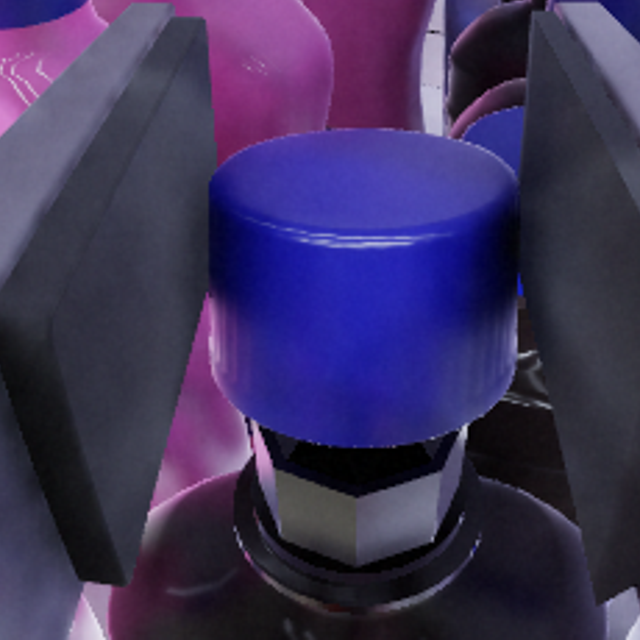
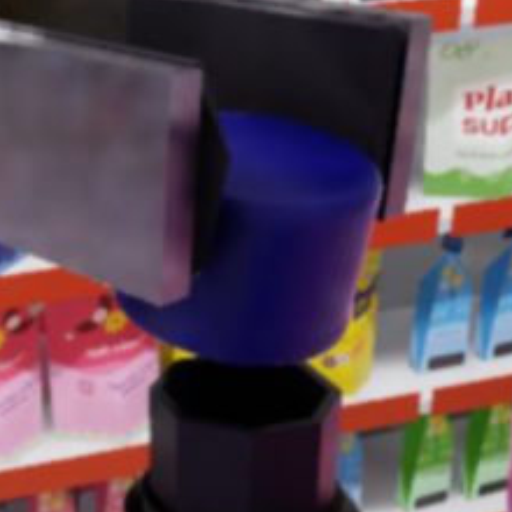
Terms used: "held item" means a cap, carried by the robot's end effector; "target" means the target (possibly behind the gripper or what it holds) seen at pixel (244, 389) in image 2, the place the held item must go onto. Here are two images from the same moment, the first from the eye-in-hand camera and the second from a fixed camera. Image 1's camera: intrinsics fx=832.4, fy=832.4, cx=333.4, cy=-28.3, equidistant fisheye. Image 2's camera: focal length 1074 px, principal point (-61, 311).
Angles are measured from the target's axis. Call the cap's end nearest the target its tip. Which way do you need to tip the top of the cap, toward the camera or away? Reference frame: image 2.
away
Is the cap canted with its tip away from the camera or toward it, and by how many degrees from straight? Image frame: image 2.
Tip away from the camera, 8.5°
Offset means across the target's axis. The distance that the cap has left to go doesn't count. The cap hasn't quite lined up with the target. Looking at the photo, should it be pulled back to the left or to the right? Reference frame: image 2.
It should be pulled back to the right.
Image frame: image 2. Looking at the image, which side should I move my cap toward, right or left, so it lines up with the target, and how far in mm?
Right, 2.5 mm
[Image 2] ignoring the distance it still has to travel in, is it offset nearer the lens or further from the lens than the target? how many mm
further from the lens, 1.7 mm
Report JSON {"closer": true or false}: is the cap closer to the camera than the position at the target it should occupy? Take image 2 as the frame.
{"closer": false}
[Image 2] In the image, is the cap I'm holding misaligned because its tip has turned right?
No
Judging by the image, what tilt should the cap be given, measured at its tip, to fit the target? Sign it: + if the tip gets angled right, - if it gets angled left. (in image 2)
9.9°
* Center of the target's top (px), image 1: (360, 409)
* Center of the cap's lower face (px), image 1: (363, 356)
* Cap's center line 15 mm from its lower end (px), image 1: (364, 214)
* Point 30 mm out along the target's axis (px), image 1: (361, 180)
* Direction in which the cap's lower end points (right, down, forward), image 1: [0.01, 0.99, 0.12]
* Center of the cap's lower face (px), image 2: (227, 297)
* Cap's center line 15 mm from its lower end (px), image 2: (252, 187)
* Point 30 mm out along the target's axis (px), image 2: (252, 154)
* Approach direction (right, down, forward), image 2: [0.08, 0.92, 0.38]
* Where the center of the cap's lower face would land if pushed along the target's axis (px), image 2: (224, 382)
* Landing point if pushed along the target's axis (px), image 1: (362, 430)
